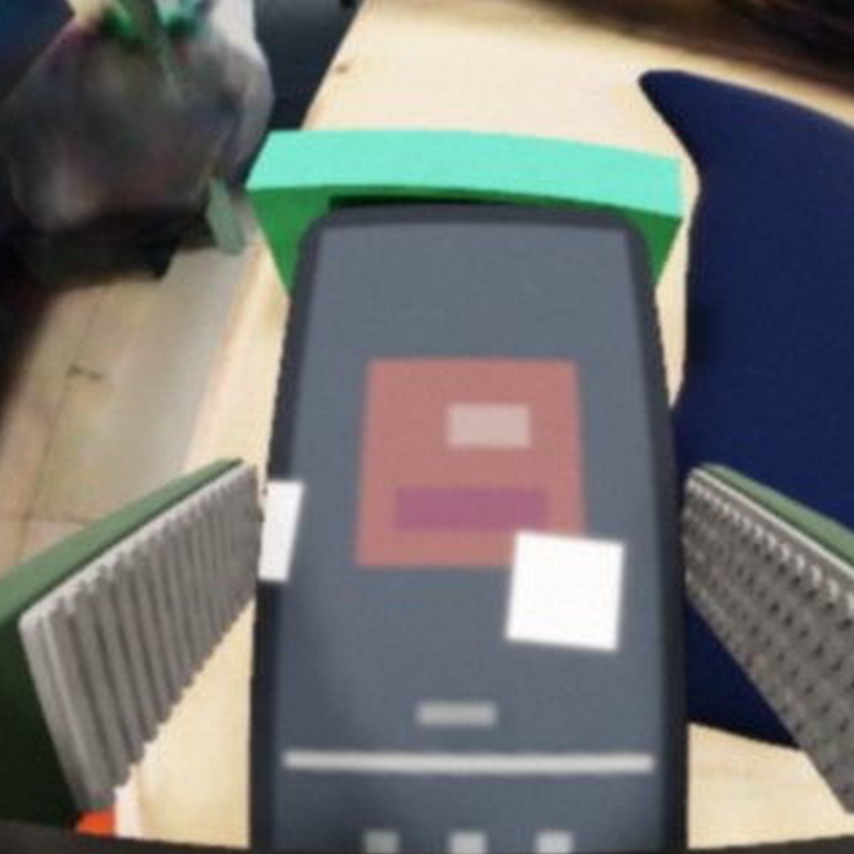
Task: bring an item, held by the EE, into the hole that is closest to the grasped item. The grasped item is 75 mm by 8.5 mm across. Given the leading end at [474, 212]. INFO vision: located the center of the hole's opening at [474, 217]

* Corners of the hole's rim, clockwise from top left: [325, 195], [627, 217], [618, 251], [334, 229]
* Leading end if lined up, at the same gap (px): [464, 280]
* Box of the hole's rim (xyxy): [325, 195, 627, 251]
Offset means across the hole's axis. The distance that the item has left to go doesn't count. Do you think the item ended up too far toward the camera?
Yes
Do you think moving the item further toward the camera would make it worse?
Yes
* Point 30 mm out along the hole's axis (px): [461, 297]
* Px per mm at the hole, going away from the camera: 2.5
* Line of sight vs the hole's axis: 45 deg
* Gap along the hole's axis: 24.2 mm
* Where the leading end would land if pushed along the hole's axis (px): [485, 149]
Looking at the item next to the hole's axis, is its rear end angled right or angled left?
Right
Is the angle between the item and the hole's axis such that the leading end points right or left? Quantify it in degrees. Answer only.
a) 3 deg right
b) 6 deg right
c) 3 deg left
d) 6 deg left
d
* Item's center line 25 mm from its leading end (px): [473, 296]
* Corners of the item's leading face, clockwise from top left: [321, 206], [626, 208], [620, 232], [327, 229]
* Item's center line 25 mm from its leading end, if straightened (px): [460, 294]
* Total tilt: 6 deg
